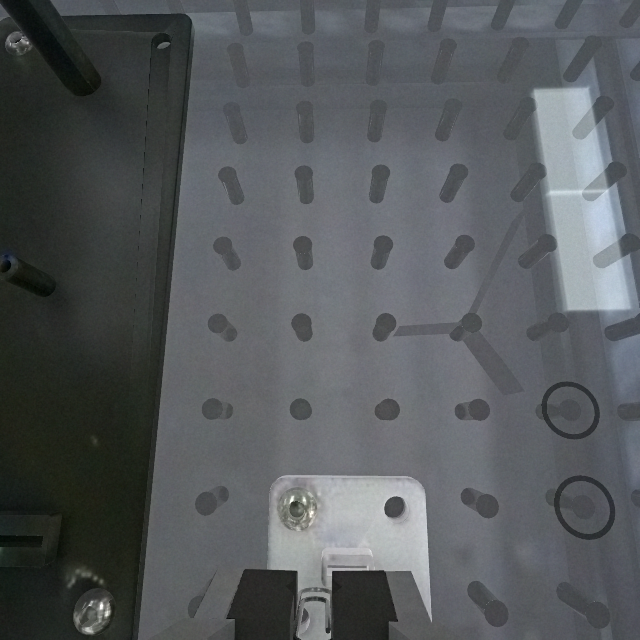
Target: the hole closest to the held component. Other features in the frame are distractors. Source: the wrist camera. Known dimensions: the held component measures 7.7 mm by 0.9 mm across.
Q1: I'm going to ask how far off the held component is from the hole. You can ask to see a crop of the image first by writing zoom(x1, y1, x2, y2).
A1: zoom(250, 480, 410, 640)
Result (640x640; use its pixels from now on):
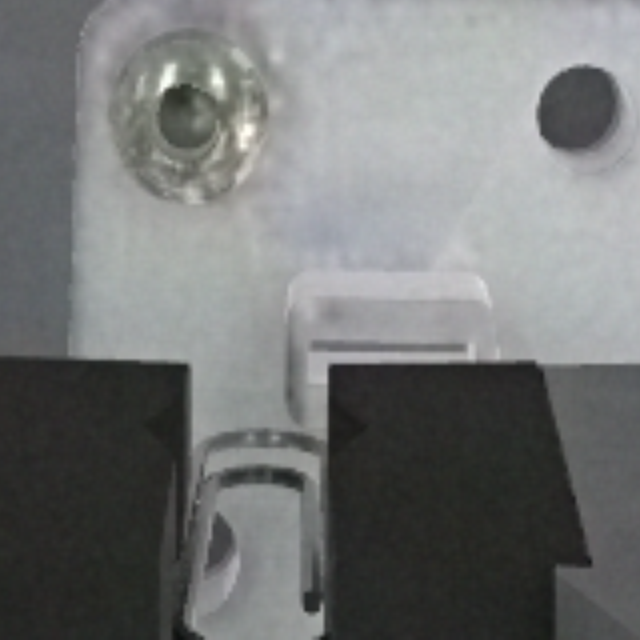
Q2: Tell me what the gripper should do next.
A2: Tilt the held component's back end 6° further from the camera, pivoting on its leading end. Shift the held component 7.3 mm to the right and 2.5 mm nearer to the camera. Then guide it straight in.
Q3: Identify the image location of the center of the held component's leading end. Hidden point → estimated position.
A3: (264, 436)
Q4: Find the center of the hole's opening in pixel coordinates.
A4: (391, 364)
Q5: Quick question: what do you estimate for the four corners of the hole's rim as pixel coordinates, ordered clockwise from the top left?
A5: (308, 341), (475, 343), (476, 387), (308, 385)
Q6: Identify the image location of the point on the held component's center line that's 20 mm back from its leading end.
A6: (255, 544)
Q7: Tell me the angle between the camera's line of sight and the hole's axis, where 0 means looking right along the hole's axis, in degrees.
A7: 16°
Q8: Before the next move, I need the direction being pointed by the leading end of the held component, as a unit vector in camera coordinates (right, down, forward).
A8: [0.01, 0.35, 0.94]
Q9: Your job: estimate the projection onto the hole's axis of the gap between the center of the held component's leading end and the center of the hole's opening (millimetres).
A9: 4.0 mm
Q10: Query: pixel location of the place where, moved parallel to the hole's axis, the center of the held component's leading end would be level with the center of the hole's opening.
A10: (267, 411)
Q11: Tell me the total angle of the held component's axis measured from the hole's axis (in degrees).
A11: 6°
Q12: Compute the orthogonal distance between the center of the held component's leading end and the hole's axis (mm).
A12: 7.7 mm
